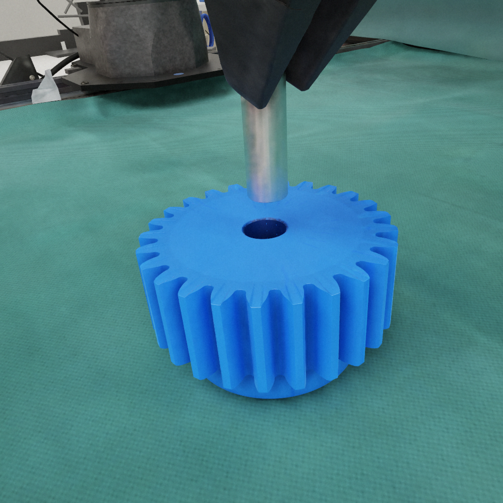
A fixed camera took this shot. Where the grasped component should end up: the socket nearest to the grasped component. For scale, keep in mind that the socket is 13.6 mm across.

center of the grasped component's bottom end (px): [267, 195]
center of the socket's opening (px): [264, 227]
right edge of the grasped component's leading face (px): [288, 194]
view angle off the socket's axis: 62 degrees
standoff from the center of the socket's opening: 12.7 mm
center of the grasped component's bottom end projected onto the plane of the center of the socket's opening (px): [270, 232]
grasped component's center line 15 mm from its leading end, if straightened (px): [264, 145]
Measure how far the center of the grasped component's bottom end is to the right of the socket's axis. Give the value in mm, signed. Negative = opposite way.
1.5
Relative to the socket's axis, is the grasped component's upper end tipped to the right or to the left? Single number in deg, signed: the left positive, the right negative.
-1
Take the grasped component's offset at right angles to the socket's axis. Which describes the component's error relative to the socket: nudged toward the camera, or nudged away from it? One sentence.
It's nudged toward the camera.
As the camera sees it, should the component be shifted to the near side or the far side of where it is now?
the far side
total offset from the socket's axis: 3.9 mm
